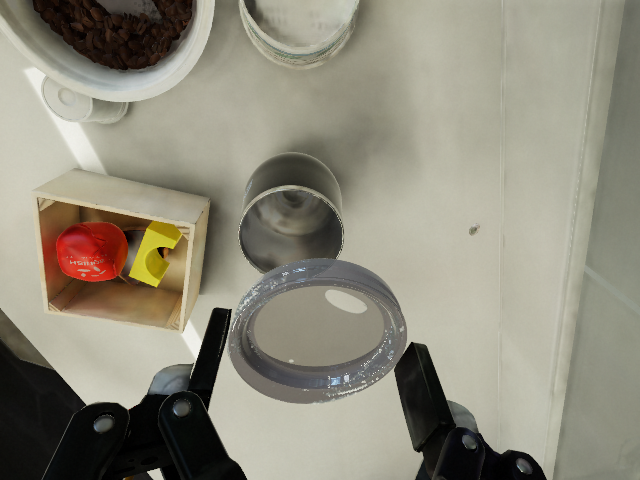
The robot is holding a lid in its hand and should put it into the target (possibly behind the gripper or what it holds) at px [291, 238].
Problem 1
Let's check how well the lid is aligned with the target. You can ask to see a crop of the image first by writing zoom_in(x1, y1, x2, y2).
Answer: zoom_in(140, 100, 520, 480)
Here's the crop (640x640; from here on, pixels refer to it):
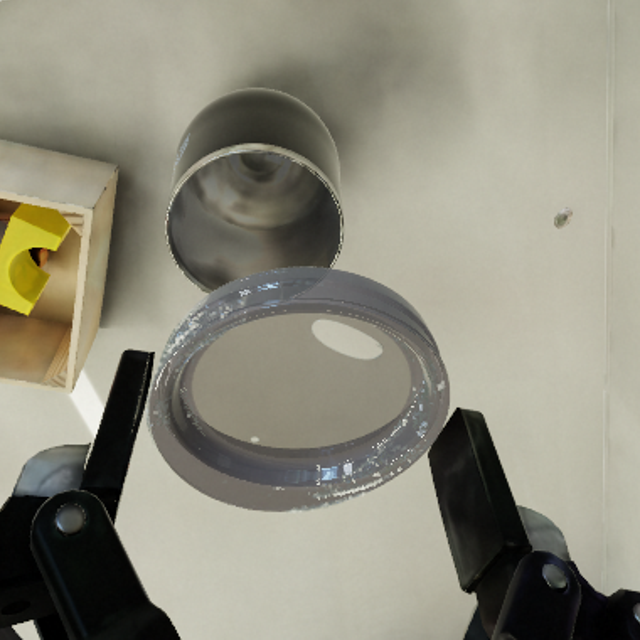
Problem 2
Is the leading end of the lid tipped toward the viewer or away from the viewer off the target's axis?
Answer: toward
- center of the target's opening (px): (255, 233)
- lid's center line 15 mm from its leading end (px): (301, 414)
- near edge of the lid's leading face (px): (302, 262)
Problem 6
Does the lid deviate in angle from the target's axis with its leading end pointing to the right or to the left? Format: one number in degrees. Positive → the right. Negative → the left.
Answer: 0
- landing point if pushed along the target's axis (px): (288, 203)
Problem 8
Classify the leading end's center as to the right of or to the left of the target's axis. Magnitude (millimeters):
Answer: right, 14.6 mm
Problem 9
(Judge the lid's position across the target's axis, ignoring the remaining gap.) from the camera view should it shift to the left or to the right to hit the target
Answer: to the left
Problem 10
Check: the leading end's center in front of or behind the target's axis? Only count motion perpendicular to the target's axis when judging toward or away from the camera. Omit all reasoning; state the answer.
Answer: in front
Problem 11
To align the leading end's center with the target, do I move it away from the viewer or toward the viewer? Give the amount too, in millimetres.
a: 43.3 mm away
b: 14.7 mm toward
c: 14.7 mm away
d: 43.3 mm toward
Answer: c
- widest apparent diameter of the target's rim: 171 px
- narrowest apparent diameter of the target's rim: 149 px
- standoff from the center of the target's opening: 105.6 mm
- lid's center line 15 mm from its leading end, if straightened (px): (302, 409)
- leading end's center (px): (299, 369)
